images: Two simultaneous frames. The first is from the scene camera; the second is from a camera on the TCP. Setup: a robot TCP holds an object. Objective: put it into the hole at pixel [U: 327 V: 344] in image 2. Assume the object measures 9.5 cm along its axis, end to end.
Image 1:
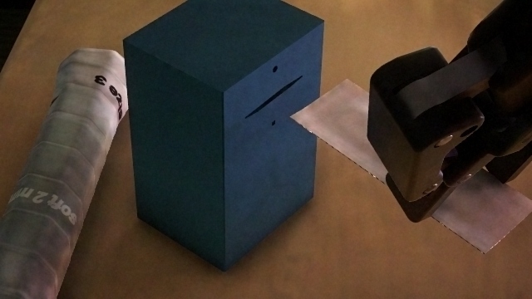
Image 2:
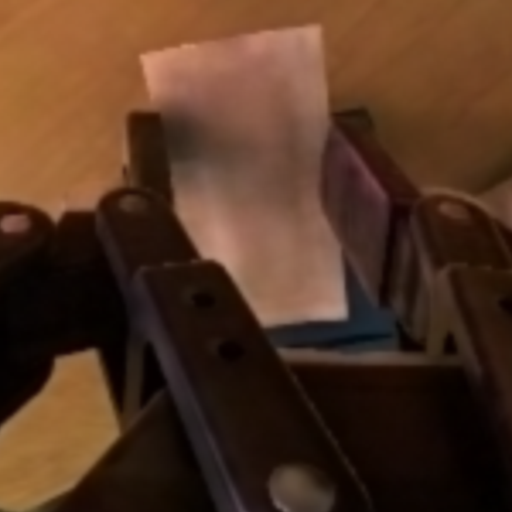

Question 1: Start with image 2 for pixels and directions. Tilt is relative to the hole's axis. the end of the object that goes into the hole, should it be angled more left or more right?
right
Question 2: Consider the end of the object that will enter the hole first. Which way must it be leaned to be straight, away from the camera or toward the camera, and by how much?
Away from the camera, 5.9°
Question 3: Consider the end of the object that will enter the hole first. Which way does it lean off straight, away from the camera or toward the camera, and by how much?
Toward the camera, 5.9°
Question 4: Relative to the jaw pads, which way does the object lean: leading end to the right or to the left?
right
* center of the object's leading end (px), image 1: (318, 97)
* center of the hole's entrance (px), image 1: (274, 96)
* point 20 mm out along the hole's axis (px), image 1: (313, 116)
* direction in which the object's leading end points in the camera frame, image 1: [-0.73, -0.53, 0.44]
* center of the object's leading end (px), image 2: (278, 325)
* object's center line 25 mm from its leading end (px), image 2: (268, 265)
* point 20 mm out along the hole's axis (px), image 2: (319, 308)
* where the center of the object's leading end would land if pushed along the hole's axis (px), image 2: (285, 350)
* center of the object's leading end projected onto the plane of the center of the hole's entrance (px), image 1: (291, 84)
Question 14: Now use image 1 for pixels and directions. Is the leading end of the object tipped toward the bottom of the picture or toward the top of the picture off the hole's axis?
up
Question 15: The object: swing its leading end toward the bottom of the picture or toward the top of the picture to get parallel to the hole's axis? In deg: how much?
down, 6.8°
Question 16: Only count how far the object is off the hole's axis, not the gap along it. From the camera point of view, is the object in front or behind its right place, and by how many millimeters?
Behind, 8.1 mm
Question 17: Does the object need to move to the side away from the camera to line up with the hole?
No
